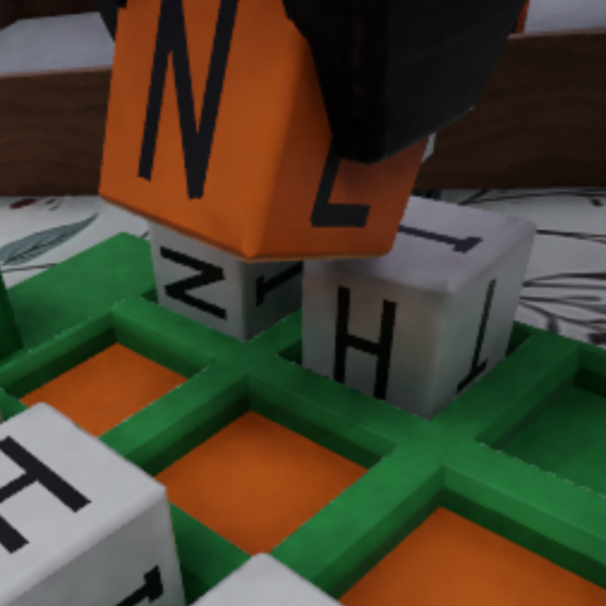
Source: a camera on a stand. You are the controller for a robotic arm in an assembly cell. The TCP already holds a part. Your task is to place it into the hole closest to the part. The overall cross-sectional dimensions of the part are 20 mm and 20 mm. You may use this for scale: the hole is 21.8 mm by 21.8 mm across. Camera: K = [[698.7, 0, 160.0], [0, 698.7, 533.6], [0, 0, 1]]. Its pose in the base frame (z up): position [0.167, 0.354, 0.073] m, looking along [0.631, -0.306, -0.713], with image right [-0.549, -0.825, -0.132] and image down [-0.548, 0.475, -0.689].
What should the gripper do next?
Swing the part's top 16° to the left and 13° nearer to the camera, pivoting on its leading end. Then guide it straight in.

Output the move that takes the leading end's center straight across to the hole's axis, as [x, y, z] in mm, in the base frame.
[0.0, 0.2, 0.0]

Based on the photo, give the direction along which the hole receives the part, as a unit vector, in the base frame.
[0.00, 0.00, -1.00]

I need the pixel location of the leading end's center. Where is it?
(243, 230)

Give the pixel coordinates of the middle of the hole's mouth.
(252, 453)

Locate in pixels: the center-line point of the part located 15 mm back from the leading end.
(287, 32)

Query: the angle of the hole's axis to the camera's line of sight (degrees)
50°

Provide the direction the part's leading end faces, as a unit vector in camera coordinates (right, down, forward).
[-0.17, 0.81, 0.56]

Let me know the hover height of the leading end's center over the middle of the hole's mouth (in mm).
26.3 mm

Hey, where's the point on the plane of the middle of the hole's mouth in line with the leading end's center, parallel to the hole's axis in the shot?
(254, 452)

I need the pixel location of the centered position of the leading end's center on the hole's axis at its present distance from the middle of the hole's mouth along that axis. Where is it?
(241, 231)

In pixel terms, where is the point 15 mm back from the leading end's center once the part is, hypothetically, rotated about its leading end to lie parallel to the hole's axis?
(234, 34)

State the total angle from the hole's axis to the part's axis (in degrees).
21°
